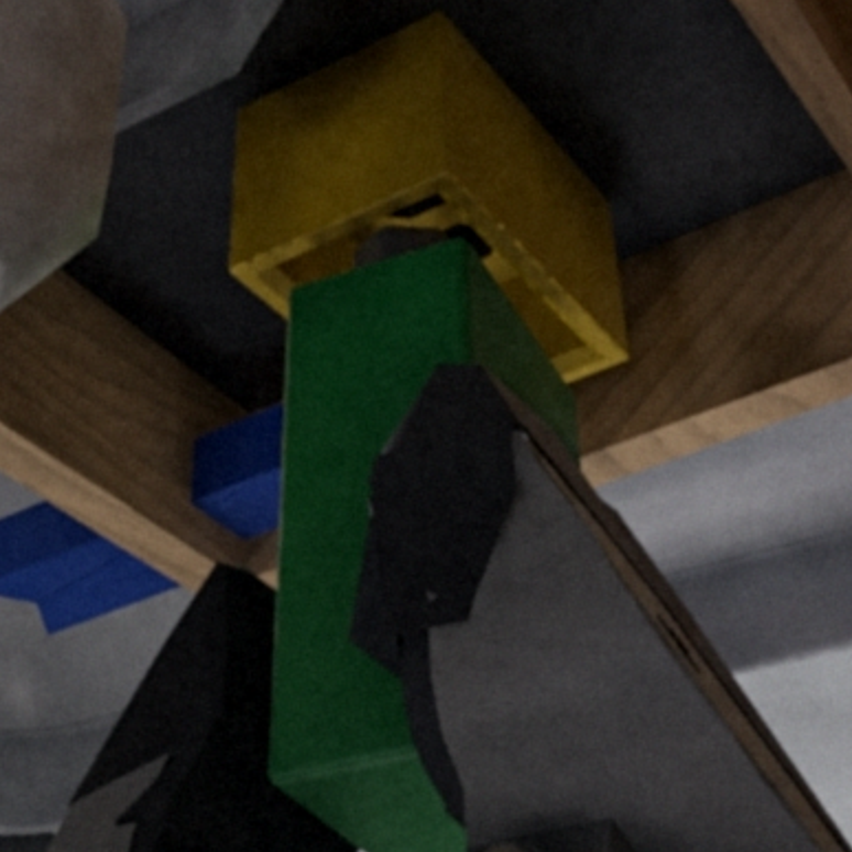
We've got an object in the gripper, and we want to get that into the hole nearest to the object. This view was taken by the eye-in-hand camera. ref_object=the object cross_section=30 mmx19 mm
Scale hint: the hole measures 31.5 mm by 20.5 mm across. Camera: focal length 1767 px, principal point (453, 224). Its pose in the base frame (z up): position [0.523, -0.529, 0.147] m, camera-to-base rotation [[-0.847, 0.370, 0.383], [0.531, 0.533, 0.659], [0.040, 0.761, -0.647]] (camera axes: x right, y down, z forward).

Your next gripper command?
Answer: Twist the object 8° anticlockwise, as seen from its rear end. Move the object 0.010 m further from the camera. Then slide it straight in.
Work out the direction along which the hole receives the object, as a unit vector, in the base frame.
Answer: [0.00, 0.00, -1.00]
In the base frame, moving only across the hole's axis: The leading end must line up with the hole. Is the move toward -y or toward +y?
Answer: +y
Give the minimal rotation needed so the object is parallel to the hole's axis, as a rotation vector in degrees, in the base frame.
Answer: [0, -1, 0]
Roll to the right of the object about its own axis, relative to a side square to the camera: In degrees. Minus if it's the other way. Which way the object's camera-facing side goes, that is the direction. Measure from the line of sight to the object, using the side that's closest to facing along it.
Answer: -23
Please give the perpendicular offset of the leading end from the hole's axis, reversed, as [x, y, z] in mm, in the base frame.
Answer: [4.6, 8.5, 0.0]
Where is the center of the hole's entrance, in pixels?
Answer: (436, 317)
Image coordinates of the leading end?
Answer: (430, 284)
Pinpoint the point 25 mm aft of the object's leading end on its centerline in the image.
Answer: (435, 496)
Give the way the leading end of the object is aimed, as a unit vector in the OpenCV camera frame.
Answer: [-0.03, -0.77, 0.64]
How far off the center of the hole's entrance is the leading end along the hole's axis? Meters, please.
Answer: 0.003 m
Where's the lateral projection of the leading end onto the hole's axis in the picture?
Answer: (437, 340)
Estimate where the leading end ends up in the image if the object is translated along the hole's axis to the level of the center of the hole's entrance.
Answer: (429, 260)
